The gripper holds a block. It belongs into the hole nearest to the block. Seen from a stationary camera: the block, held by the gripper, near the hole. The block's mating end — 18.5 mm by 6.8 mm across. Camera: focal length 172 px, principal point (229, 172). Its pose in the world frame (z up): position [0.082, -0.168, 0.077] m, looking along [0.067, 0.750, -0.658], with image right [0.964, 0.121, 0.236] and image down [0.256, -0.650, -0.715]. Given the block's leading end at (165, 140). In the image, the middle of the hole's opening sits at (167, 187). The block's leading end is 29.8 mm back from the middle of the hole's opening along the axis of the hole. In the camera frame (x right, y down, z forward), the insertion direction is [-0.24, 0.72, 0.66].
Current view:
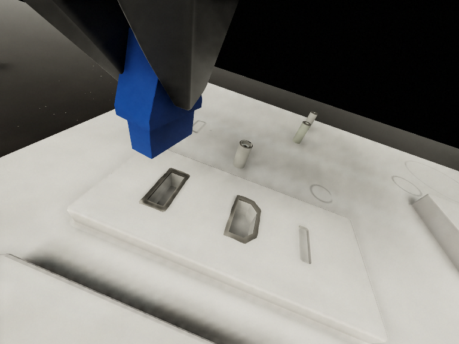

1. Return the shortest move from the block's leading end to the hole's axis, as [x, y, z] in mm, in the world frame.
[-1.9, 6.5, 0.0]

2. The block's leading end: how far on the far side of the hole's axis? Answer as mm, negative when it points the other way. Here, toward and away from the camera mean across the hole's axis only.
-7

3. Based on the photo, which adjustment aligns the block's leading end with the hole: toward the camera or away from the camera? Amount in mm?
7 mm away

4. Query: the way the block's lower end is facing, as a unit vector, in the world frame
[0.01, -0.01, -1.00]

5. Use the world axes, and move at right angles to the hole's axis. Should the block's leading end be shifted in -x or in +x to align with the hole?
-x

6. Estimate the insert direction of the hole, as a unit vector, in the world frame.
[0.00, 0.00, -1.00]

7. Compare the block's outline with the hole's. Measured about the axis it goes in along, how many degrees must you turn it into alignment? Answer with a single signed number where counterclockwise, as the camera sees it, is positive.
+10 degrees

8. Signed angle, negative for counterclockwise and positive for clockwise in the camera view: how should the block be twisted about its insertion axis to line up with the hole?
-10°

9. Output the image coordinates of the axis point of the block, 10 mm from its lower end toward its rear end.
(164, 109)

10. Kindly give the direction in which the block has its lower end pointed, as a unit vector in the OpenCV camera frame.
[-0.23, 0.72, 0.65]

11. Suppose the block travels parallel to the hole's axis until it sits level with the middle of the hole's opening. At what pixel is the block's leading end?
(166, 199)

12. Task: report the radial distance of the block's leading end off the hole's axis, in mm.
7
